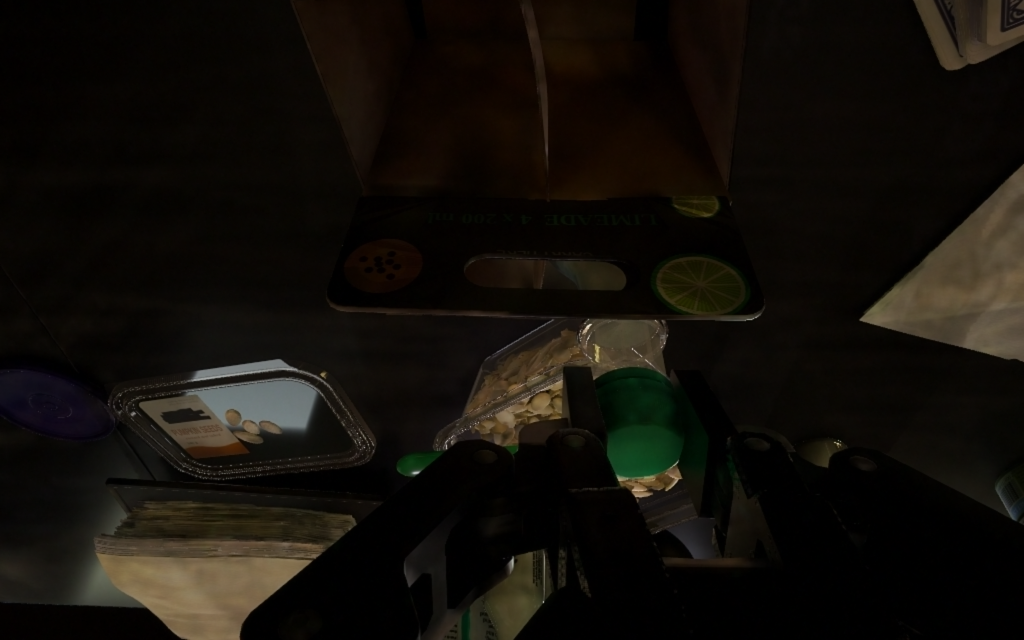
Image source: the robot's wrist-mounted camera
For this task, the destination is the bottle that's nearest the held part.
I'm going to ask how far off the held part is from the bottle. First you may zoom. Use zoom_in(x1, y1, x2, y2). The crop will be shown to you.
zoom_in(540, 350, 720, 530)
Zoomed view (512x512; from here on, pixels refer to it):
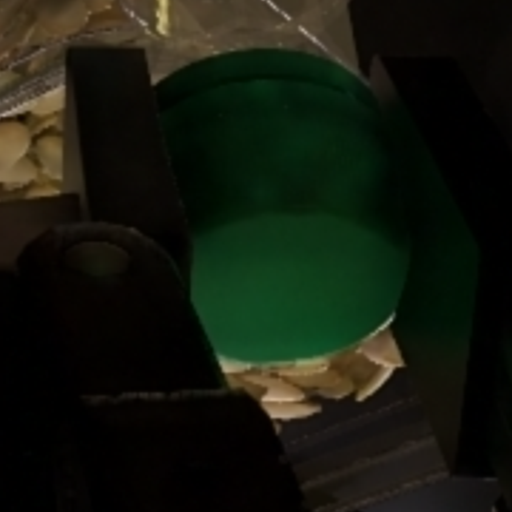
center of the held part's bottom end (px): x=251, y=135
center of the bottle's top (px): x=249, y=87
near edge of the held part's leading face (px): x=240, y=48
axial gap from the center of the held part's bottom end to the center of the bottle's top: 4.5 mm
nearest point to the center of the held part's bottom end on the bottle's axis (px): x=254, y=123
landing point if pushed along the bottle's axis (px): x=247, y=99
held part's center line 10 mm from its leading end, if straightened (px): x=262, y=222
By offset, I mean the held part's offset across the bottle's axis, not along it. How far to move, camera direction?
1.9 mm toward the camera.
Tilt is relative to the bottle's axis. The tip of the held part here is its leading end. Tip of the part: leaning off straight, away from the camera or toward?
Away
